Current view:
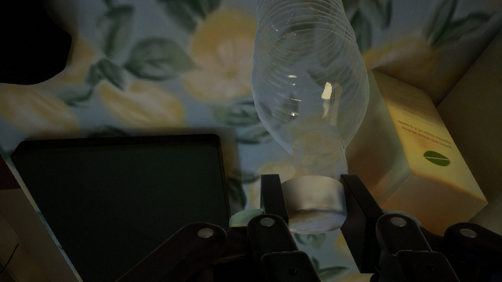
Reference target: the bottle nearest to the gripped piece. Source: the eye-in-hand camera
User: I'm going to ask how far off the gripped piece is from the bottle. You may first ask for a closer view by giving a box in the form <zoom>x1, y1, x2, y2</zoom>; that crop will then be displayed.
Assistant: <zoom>220, 120, 370, 270</zoom>
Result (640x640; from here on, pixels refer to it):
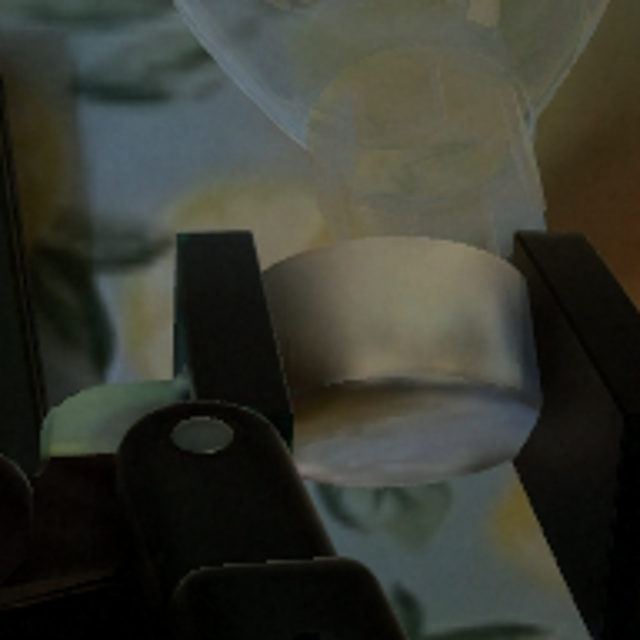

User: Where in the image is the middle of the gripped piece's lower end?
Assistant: (380, 299)

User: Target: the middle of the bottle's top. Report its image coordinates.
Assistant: (430, 205)

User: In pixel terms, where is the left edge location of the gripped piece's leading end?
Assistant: (232, 311)

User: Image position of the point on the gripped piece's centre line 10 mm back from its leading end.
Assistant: (389, 397)

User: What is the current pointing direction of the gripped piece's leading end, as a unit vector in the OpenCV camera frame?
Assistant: [-0.01, -0.85, 0.53]

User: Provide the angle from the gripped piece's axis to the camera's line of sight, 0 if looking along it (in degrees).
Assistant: 64.9 degrees

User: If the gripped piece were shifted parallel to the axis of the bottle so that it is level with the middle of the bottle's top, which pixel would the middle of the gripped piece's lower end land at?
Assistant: (370, 200)

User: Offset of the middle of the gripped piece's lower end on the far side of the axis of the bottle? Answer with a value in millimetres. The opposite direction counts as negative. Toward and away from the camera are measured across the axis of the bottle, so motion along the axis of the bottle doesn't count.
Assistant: -1.6

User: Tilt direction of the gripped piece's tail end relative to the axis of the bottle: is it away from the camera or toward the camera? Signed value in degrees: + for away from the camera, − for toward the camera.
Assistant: 18.6
